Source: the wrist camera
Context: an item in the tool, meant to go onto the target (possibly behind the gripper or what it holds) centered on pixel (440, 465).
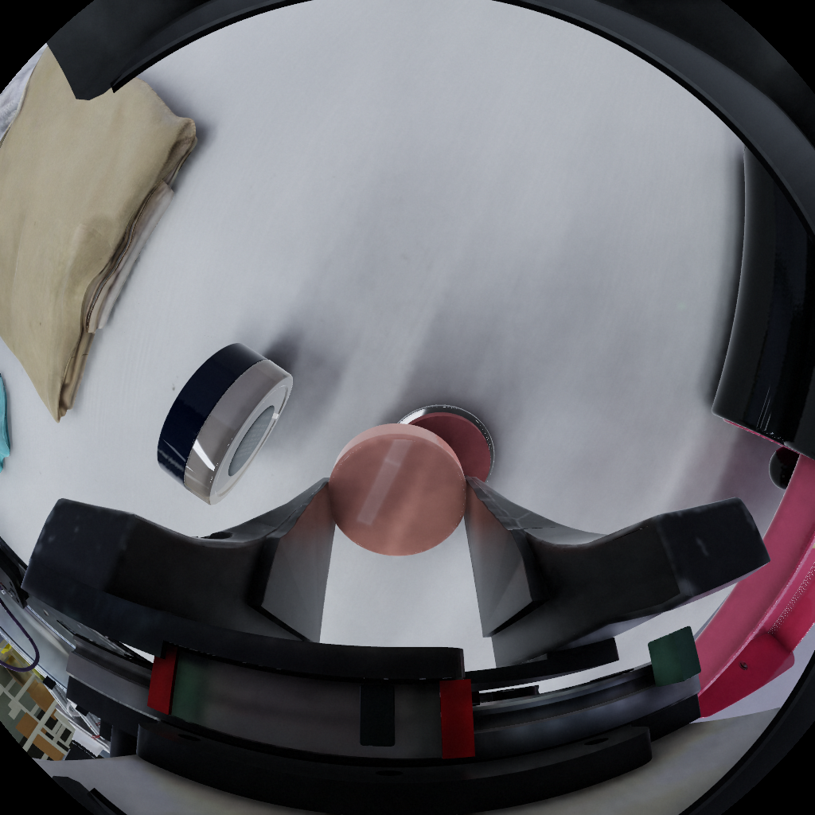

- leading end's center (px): (397, 486)
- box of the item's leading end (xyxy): [332, 423, 463, 539]
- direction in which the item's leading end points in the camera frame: [-0.01, -0.25, 0.97]
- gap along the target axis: 17.7 mm
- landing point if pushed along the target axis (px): (398, 468)
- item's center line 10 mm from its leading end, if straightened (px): (397, 497)
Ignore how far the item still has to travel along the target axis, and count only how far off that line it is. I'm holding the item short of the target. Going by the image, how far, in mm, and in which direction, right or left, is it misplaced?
19.6 mm, left
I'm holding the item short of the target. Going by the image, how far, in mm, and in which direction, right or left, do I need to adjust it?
19.6 mm, right
